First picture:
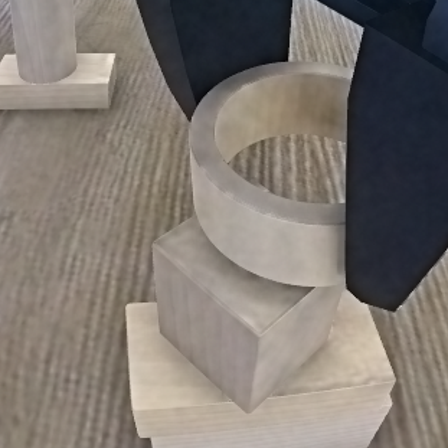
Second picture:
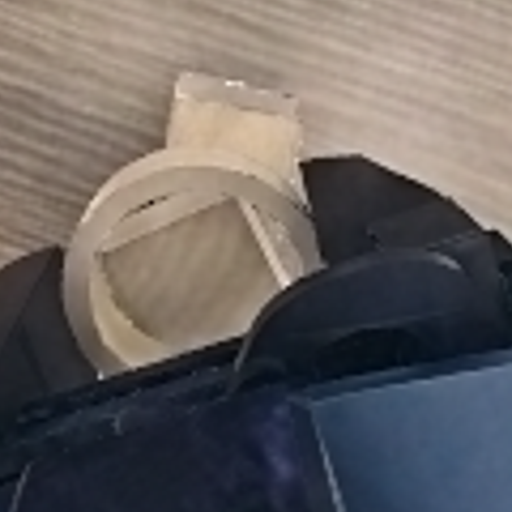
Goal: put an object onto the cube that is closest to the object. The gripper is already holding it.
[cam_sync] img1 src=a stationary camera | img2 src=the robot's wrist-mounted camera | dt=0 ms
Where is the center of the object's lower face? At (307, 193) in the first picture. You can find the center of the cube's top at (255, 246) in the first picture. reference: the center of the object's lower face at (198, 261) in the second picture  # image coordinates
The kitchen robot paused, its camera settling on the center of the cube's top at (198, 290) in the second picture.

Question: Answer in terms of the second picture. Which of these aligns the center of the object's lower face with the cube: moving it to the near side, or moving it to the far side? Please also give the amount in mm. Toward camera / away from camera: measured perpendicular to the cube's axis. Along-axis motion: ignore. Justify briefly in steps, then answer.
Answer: The second picture: leading end at (198, 261), cube at (198, 290)
The first picture: leading end at (307, 193), cube at (255, 246)
Let g be the gap along the axis, d the offset away from the second picture's camera, and s the offset to the right in the second picture
s ≈ -0.7 mm
In the second picture it looks -4.9 mm out along the axis: 0.29 g + 0.96 d + 0.01 s = -4.9
In the first picture it looks 10.8 mm out along the axis: 0.68 g - 0.23 d - 0.7 s = 10.8
Solving: g = 12.2 mm, d = -8.8 mm
Answer: 8.8 mm to the far side
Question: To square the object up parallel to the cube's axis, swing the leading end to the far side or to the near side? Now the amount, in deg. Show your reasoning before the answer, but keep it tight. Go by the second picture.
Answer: If it were straight, the object would be seen about 15° from end-on
It's seen about 19° from end-on
Its tail end leans 19 - 15 = 4° to the far side, so its leading end points to the near side
Answer: 4° to the far side
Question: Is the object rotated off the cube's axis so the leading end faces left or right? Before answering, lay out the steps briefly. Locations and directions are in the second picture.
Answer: Leading end at (198, 261)
10 mm back along its center line: (198, 282)
If it were straight, that would be at (196, 277)
The difference has a component of 2.4 px right
At about 6.23 px/mm, that's 2.4 / 6.23 = 0.4 mm
Its tail end leans asin(0.4 / 10) = 2° that way, so its leading end points left
Answer: Left
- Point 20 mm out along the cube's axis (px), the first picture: (265, 165)
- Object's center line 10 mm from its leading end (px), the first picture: (312, 151)
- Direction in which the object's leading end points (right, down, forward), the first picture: [-0.13, 0.68, 0.72]
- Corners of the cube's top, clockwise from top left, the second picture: (93, 256), (238, 189), (302, 324), (161, 388)
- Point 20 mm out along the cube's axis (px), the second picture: (194, 325)
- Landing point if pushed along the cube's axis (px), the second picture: (200, 245)
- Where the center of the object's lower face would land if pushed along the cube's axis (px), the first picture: (298, 239)
